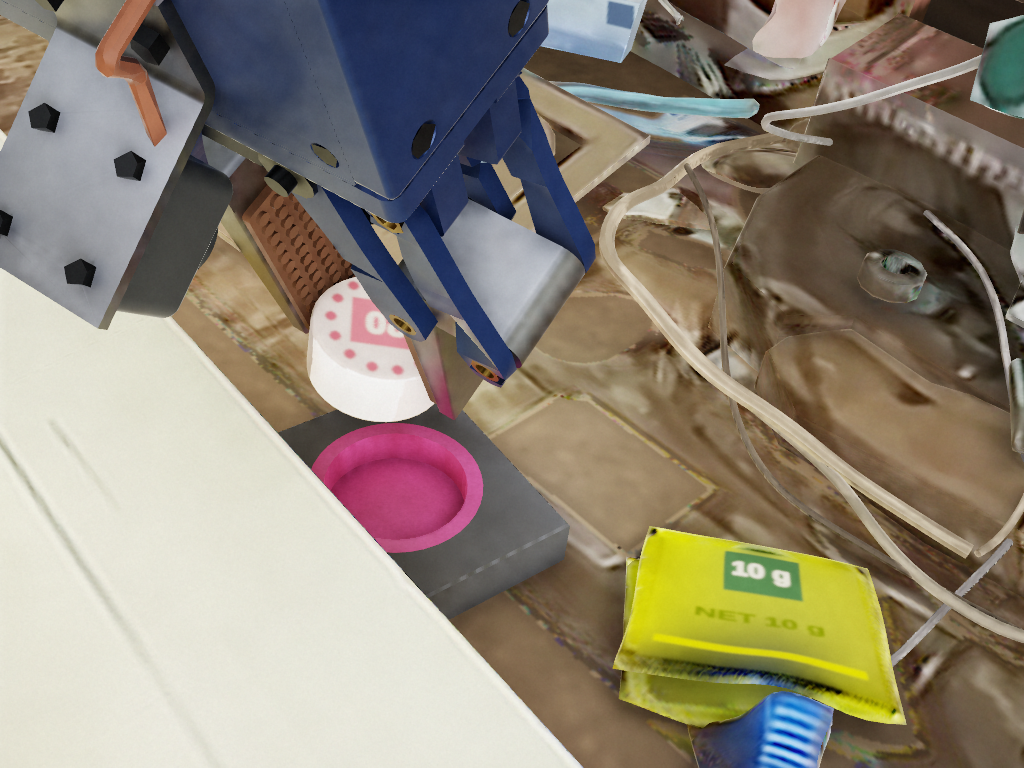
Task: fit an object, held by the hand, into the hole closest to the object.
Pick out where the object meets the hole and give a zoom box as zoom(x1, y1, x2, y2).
zoom(220, 300, 590, 670)
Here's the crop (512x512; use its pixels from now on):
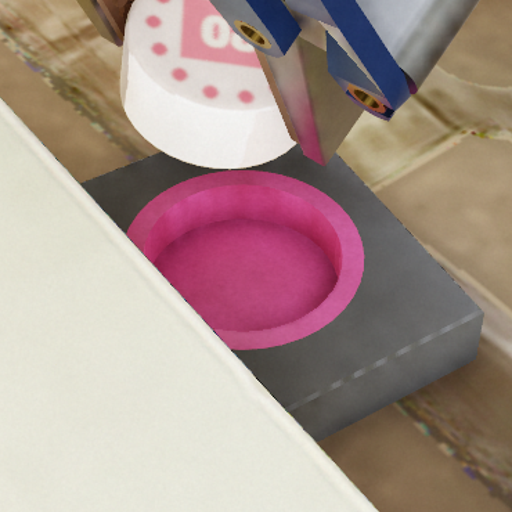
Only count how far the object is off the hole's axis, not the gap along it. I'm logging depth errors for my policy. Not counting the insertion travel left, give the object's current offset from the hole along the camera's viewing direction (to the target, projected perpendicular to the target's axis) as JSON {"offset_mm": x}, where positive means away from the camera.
{"offset_mm": 15.6}
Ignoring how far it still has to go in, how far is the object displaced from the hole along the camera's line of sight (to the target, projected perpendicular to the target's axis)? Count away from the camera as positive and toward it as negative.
+15.6 mm
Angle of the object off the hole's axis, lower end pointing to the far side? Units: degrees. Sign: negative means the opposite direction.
7
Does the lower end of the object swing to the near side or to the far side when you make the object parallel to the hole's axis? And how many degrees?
7° to the near side
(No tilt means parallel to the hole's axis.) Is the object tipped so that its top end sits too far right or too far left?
right
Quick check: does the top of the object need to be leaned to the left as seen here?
Yes.
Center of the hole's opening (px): (243, 254)
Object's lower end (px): (217, 92)
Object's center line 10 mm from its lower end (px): (225, 55)
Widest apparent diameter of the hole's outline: 199 px
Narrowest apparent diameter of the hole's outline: 146 px
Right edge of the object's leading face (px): (313, 101)
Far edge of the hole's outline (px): (243, 184)
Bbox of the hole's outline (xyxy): [143, 184, 342, 331]
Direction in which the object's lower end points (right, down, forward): [-0.22, 0.64, 0.74]
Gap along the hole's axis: 25.8 mm
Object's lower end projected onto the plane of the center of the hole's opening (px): (217, 194)
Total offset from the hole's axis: 16.4 mm
